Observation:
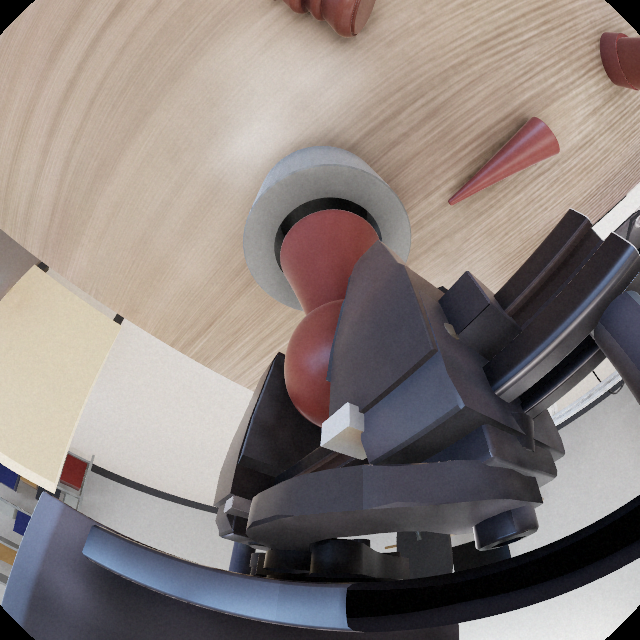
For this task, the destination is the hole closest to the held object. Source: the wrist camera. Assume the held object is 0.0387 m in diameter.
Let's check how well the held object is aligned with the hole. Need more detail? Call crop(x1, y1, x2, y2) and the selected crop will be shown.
crop(240, 130, 460, 350)
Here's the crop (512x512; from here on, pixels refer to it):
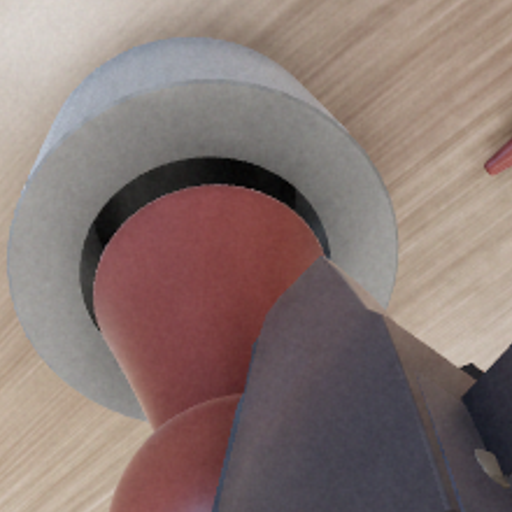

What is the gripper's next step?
It's lined up and straight, so slide it straight in.

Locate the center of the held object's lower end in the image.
(211, 289)

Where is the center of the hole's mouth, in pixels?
(206, 277)

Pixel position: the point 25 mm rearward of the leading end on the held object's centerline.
(230, 379)

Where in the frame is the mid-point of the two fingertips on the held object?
(243, 466)

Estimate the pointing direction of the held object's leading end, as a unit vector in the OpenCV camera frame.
[-0.08, -0.67, 0.74]

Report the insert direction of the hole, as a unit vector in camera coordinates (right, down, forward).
[-0.05, -0.66, 0.75]

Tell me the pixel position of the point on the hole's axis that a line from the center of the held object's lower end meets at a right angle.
(208, 288)

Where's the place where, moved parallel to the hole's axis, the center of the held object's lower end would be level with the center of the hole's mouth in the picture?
(209, 277)

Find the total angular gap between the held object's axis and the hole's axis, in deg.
1°
